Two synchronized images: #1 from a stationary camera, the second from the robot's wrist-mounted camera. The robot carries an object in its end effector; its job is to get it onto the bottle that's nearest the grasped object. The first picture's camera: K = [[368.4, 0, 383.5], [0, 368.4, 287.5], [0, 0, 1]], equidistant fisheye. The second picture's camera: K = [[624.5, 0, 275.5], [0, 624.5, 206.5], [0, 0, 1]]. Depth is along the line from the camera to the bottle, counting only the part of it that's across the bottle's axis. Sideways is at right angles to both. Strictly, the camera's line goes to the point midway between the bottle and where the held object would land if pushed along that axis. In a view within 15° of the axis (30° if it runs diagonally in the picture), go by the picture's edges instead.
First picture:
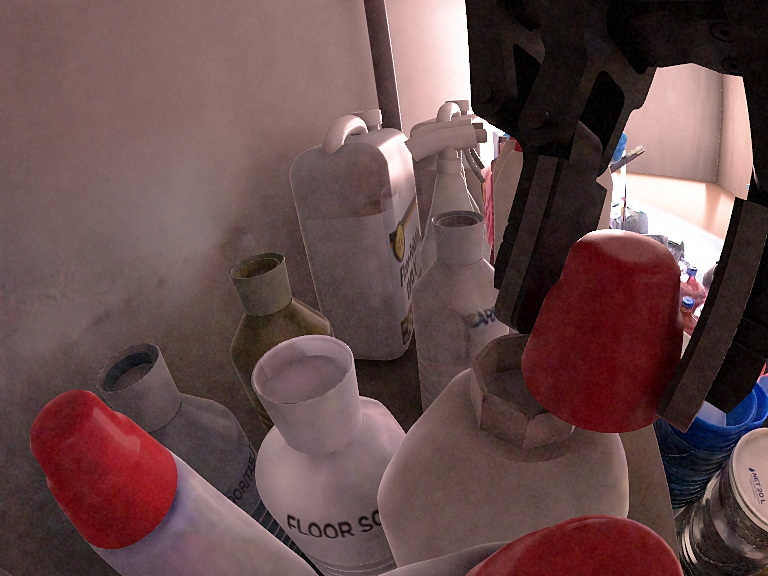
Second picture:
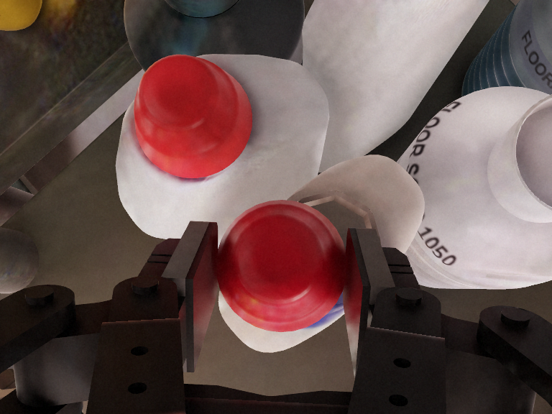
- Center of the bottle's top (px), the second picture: (329, 241)
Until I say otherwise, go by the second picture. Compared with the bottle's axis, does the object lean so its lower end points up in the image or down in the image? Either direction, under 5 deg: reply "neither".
neither
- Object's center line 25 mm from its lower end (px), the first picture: (624, 264)
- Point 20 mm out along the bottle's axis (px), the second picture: (334, 235)
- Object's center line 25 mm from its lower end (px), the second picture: (277, 260)
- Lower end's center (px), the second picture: (281, 265)
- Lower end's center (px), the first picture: (599, 370)
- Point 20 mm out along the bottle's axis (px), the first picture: (543, 289)
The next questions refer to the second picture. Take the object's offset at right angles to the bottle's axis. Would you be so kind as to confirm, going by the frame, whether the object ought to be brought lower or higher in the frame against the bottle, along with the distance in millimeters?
Higher, 6.6 mm
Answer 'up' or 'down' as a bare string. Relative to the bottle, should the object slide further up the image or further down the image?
up
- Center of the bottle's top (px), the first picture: (533, 367)
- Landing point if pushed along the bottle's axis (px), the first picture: (596, 380)
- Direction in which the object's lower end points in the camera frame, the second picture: [0.04, 0.14, 0.99]
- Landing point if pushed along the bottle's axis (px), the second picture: (281, 265)
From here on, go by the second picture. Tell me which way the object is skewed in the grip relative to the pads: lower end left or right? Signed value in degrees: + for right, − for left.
1
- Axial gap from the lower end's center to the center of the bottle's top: 2.9 mm
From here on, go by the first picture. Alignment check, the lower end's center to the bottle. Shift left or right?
Left
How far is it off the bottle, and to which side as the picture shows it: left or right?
14.7 mm to the right
